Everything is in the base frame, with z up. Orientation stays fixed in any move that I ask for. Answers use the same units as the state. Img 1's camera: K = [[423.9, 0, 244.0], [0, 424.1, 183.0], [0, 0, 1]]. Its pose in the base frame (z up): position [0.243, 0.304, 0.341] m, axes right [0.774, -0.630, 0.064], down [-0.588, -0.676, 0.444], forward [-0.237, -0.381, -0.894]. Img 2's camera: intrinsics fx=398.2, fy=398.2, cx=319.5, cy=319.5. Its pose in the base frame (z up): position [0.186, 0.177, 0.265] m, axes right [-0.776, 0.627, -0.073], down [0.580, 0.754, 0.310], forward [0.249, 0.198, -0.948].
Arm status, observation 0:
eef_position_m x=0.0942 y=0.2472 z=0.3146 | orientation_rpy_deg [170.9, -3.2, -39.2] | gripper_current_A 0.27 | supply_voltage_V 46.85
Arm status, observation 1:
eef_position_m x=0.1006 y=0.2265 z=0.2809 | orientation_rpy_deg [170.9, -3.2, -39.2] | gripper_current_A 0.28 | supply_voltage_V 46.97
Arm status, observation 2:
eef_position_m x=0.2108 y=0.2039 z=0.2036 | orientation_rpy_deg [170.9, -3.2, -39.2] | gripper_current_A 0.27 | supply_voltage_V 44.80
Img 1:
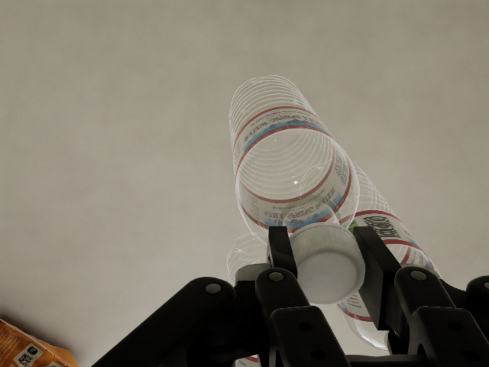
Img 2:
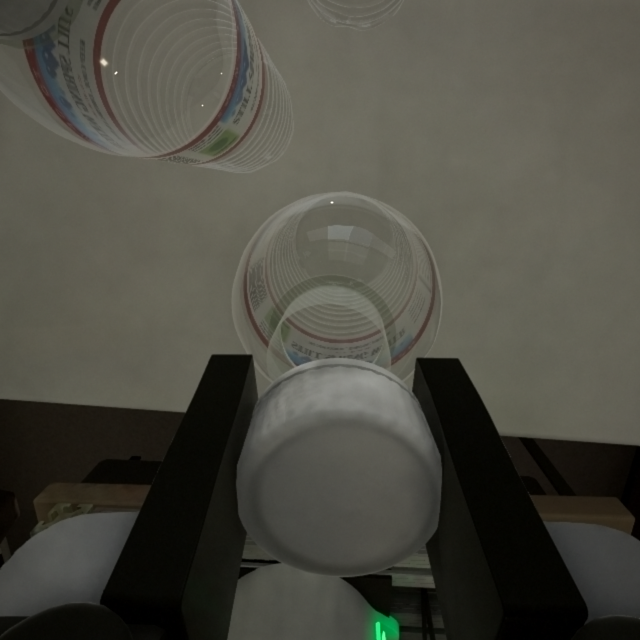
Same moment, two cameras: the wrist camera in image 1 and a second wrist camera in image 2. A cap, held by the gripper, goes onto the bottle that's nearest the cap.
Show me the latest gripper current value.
0.27 A
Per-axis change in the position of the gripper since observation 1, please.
x=0.1102 y=-0.0226 z=-0.0773
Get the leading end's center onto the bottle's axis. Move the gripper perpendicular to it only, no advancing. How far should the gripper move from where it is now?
x=-0.0019 y=-0.0060 z=0.0000
